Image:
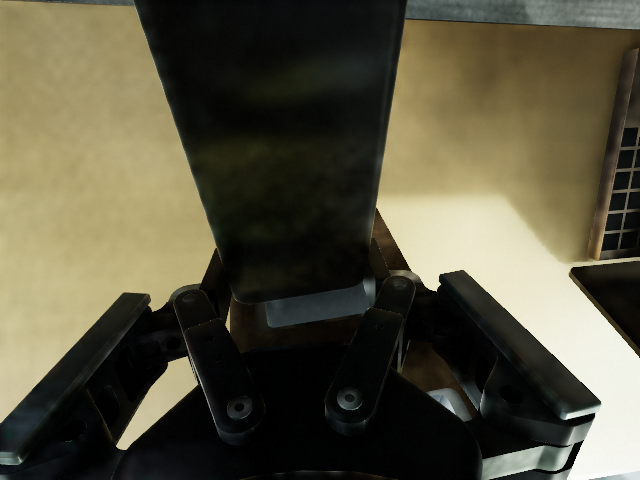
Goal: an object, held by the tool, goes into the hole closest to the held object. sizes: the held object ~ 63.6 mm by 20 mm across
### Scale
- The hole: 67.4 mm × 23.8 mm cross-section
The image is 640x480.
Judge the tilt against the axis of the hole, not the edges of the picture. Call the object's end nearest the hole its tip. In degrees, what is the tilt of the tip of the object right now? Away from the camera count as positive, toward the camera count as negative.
+13°
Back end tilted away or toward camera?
toward
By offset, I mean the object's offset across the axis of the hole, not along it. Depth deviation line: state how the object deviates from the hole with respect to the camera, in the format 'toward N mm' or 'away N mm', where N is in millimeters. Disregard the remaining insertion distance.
away 6.6 mm
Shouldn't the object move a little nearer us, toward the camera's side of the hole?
Yes
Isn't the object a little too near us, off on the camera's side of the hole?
No
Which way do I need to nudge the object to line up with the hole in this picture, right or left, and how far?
Right, 16.8 mm
